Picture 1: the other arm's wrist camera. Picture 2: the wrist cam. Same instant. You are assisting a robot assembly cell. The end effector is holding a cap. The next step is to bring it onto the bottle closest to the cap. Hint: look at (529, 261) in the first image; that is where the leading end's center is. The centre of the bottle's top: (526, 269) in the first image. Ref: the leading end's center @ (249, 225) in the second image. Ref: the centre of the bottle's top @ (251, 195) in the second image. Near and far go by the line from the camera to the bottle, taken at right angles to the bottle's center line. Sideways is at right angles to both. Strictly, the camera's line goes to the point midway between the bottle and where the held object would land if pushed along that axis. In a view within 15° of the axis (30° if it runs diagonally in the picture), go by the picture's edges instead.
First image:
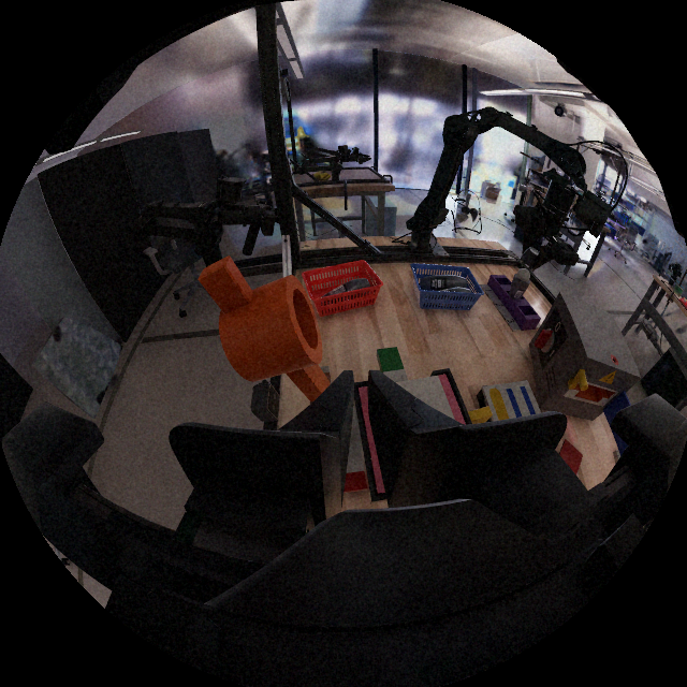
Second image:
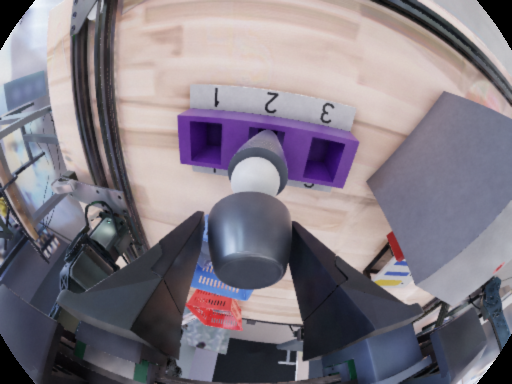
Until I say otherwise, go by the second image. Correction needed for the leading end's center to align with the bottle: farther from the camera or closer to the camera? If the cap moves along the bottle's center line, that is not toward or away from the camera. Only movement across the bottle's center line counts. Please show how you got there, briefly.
The second image: leading end at (249, 225), bottle at (251, 195)
The first image: leading end at (529, 261), bottle at (526, 269)
Let g be the gap along the axis, d the offset away from the second image's camera, and s the offset to the right in the second image
s ≈ 2.5 mm
In the second image it looks 15.7 mm out along the axis: 0.6 g + 0.8 d - 0.01 s = 15.7
In the first image it looks 20.4 mm out along the axis: 0.93 g - 0.26 d - 0.26 s = 20.4
Solving: g = 23.3 mm, d = 2.2 mm
So: closer
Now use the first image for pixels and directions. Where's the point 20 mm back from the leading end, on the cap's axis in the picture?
(532, 255)
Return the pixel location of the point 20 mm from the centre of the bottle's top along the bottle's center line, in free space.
(528, 262)
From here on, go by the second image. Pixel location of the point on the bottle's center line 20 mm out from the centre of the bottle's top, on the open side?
(246, 217)
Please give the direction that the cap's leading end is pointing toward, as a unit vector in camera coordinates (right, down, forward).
[-0.03, -0.58, 0.81]
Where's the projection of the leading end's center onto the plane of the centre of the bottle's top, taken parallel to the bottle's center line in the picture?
(255, 199)
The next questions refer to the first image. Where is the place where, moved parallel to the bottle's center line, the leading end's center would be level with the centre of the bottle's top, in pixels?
(525, 270)
